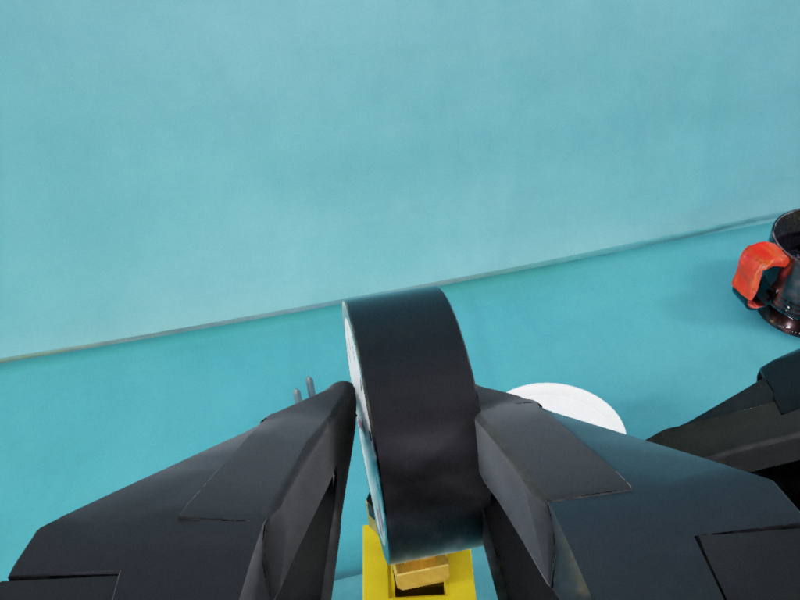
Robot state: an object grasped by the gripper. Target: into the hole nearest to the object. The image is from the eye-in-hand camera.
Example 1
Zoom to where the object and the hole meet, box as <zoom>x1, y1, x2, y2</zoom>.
<zoom>310, 380, 530, 600</zoom>
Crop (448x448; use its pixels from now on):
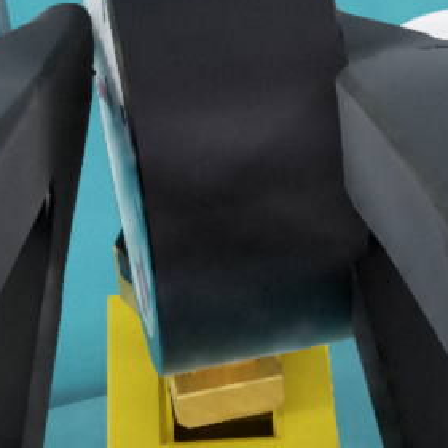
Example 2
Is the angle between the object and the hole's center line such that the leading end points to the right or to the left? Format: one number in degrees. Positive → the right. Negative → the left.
-1
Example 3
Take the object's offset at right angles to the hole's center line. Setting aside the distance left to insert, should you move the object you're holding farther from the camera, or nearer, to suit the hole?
Farther
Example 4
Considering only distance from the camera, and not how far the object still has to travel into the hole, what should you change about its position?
Move it farther from the camera
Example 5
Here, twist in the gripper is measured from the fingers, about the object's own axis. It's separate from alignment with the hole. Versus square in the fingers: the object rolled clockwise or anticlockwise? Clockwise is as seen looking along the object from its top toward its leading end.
anticlockwise
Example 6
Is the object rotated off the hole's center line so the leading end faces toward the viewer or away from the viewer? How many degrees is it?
2 degrees toward
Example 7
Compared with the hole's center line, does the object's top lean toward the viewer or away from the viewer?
away
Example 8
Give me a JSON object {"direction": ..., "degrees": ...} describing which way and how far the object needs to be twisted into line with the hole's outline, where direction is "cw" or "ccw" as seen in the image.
{"direction": "cw", "degrees": 9}
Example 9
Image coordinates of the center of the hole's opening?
x=219, y=385
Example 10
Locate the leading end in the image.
x=220, y=381
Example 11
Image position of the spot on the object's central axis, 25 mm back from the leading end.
x=213, y=248
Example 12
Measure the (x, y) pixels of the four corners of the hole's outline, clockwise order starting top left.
x=161, y=338, x=271, y=331, x=280, y=434, x=164, y=441
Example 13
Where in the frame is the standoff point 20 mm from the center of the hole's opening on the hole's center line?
x=212, y=288
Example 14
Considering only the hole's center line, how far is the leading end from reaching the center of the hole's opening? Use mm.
4 mm
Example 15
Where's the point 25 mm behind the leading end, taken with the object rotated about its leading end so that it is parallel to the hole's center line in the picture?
x=211, y=255
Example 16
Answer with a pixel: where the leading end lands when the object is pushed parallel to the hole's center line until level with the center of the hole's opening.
x=222, y=400
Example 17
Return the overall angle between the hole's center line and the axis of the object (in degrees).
2
